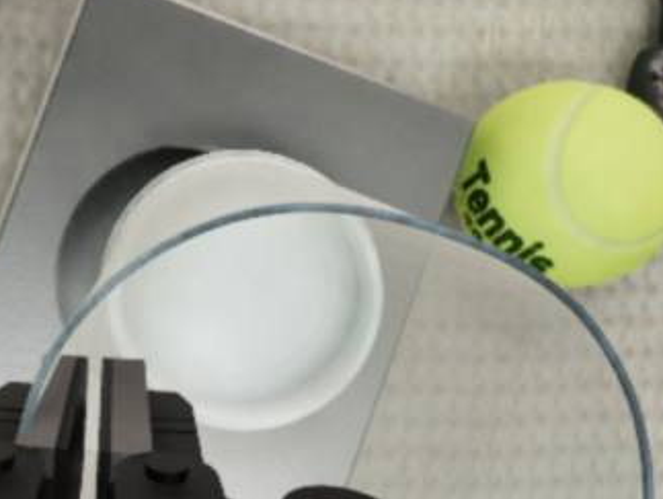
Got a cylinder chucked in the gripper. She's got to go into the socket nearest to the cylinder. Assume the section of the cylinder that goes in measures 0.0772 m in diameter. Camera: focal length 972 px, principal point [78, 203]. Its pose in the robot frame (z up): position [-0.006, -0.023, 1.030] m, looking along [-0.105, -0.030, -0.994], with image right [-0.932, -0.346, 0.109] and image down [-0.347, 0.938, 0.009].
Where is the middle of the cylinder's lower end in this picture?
[238, 288]
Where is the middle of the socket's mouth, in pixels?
[188, 278]
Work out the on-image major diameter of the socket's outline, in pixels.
270
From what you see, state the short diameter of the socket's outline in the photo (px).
262
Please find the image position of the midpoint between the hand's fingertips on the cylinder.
[90, 433]
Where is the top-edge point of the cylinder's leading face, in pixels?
[240, 149]
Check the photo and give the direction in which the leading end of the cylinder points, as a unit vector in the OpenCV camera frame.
[0.07, -0.11, 0.99]
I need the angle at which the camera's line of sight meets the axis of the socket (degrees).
14
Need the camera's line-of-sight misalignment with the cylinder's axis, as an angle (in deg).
12
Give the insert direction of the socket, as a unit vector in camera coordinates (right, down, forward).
[-0.11, -0.01, 0.99]
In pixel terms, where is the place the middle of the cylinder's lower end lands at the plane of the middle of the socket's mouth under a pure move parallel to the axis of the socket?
[223, 282]
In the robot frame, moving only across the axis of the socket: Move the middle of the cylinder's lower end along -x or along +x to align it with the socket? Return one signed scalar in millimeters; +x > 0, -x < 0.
10.4
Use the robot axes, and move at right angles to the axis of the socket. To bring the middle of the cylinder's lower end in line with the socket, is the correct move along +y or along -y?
+y
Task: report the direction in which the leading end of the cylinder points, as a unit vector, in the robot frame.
[-0.13, -0.15, -0.98]
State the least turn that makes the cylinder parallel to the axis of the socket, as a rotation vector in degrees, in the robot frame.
[9, -7, 0]
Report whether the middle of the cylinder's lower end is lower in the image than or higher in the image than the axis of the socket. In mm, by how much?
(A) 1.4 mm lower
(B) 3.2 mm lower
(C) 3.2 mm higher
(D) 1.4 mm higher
A
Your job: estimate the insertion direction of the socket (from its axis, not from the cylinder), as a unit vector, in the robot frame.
[0.00, 0.00, -1.00]
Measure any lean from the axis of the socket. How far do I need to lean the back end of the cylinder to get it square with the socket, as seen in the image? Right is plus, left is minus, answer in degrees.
10°
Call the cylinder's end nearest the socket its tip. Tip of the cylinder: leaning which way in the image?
Right
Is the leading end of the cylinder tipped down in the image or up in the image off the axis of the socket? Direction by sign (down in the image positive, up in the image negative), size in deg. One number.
-6
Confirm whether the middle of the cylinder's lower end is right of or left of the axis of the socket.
Right
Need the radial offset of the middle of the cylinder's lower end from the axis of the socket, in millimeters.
10.6
